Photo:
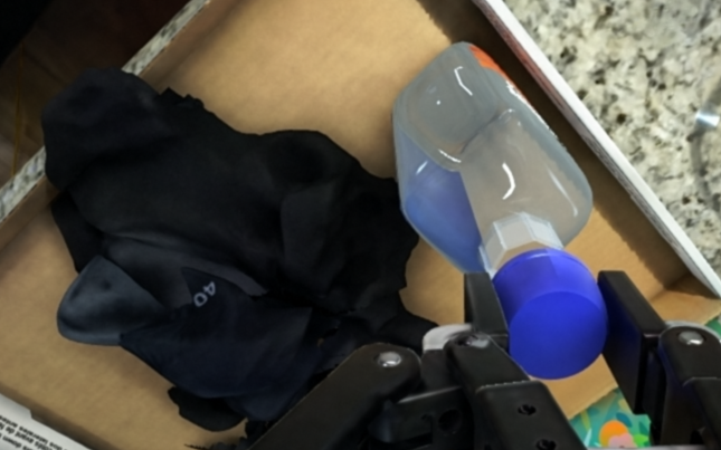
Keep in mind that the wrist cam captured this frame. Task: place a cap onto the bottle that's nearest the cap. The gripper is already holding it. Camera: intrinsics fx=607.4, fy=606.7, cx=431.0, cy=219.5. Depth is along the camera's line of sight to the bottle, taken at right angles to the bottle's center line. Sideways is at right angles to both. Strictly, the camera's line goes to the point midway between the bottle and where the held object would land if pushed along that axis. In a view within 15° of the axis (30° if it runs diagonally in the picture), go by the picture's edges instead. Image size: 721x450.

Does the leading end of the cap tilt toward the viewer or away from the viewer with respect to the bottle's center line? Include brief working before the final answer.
If it were straight, the cap would be seen about 37° from end-on
It's seen about 28° from end-on
Its tail end leans 37 - 28 = 9° toward the viewer, so its leading end points away from the viewer
Final answer: Away
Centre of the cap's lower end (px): x=540, y=298
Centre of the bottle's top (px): x=530, y=273
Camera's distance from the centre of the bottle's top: 18.9 cm
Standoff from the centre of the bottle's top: 14.0 mm
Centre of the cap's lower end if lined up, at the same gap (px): x=541, y=299
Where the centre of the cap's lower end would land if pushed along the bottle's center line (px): x=528, y=272
